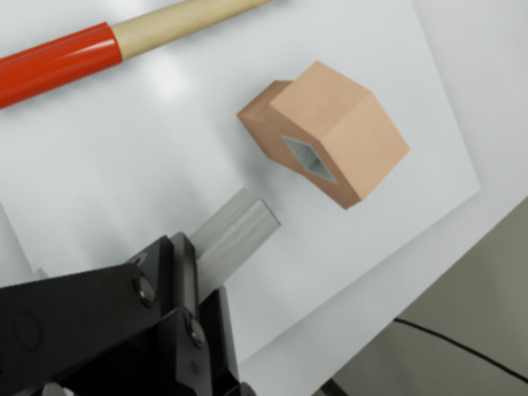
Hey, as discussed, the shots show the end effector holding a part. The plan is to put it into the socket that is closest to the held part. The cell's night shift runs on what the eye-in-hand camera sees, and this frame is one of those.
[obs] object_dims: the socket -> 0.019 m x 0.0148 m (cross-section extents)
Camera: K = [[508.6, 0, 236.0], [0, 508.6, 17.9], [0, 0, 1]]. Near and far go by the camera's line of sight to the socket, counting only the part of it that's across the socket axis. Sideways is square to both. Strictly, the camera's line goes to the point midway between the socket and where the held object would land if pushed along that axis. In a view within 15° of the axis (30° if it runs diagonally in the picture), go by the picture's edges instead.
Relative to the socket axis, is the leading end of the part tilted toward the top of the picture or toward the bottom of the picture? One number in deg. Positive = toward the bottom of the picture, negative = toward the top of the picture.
1
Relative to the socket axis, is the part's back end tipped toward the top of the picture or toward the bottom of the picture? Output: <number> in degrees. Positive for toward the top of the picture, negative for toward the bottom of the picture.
1
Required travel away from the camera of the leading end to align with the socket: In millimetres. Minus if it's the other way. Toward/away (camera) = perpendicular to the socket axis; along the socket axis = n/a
5
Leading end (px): [262, 204]
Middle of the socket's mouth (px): [308, 158]
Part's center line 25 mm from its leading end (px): [201, 263]
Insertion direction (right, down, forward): [0.74, -0.59, 0.33]
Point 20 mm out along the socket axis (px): [265, 199]
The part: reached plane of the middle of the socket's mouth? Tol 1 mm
No
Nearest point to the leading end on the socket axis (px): [259, 205]
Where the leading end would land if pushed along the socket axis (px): [311, 156]
